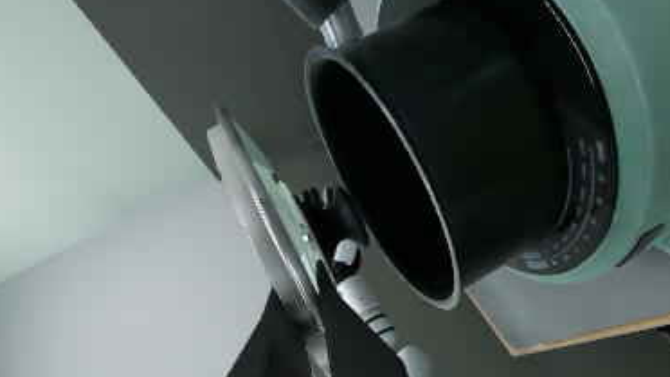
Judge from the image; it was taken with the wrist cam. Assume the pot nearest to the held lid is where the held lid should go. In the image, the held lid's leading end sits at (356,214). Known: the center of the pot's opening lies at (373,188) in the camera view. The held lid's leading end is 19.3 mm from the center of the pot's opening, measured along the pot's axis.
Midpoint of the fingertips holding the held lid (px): (305,276)
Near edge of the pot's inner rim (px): (413,162)
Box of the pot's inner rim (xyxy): [312, 58, 454, 300]
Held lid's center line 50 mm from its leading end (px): (290,247)
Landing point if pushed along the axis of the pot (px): (380,201)
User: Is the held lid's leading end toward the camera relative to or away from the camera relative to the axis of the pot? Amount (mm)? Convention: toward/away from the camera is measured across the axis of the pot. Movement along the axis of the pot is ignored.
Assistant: Unclear from this view: somewhere between 13 mm toward and 8 mm away. I'd look again from closer, or from another side.
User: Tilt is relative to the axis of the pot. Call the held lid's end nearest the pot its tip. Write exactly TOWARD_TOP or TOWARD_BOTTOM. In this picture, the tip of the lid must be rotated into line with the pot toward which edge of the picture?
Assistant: TOWARD_TOP
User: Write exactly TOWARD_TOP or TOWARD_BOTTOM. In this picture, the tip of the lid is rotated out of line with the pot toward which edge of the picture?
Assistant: TOWARD_BOTTOM
